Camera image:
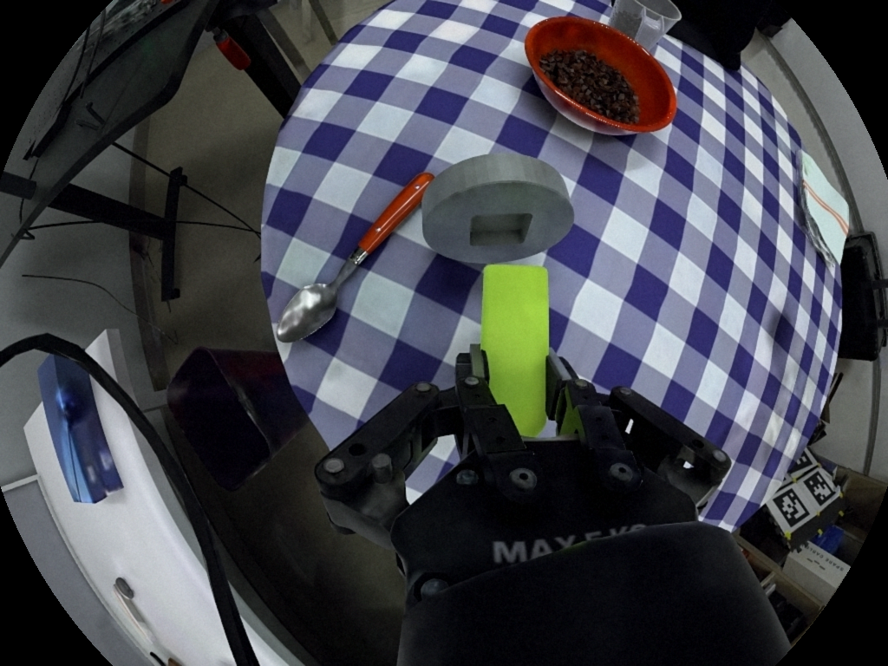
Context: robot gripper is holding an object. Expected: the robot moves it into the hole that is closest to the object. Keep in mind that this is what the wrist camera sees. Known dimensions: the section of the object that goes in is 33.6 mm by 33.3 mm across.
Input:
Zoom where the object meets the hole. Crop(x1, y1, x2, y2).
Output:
crop(370, 180, 690, 500)
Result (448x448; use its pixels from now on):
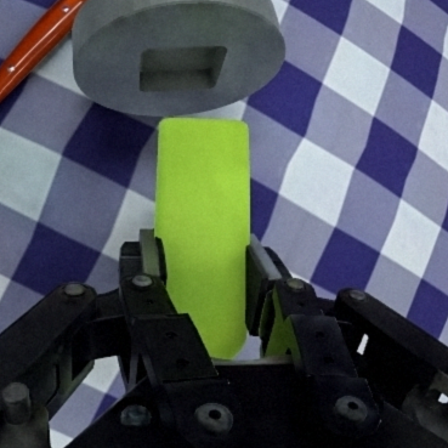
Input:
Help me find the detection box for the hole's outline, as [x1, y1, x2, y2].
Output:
[138, 46, 229, 92]
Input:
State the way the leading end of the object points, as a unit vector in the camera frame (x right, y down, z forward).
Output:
[0.07, -0.98, 0.21]
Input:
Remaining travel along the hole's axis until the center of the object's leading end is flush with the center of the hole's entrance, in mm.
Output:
29.8 mm
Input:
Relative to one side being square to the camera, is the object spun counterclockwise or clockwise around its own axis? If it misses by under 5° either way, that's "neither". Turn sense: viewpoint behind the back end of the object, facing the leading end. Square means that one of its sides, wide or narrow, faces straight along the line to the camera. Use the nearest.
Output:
neither
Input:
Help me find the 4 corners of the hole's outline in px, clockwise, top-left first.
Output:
(140, 49), (229, 46), (214, 88), (138, 92)
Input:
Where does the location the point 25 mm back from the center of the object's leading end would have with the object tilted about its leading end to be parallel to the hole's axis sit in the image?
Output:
(209, 193)
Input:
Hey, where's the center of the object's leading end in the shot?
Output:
(201, 133)
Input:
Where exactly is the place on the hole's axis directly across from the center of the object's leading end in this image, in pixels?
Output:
(190, 133)
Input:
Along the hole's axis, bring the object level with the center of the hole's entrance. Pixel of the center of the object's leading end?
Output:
(191, 69)
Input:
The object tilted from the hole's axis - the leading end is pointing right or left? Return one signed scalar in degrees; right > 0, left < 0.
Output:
8
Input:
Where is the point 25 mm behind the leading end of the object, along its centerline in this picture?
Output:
(200, 193)
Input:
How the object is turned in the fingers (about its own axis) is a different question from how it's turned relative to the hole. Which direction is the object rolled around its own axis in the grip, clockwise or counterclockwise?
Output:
Counterclockwise
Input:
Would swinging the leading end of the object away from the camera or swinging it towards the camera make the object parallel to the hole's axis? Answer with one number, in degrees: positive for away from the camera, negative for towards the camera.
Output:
0
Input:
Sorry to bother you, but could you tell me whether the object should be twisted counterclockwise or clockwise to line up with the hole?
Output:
Clockwise
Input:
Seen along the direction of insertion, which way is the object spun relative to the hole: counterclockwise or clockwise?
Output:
It's spun counterclockwise.
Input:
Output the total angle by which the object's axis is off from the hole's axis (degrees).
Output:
8
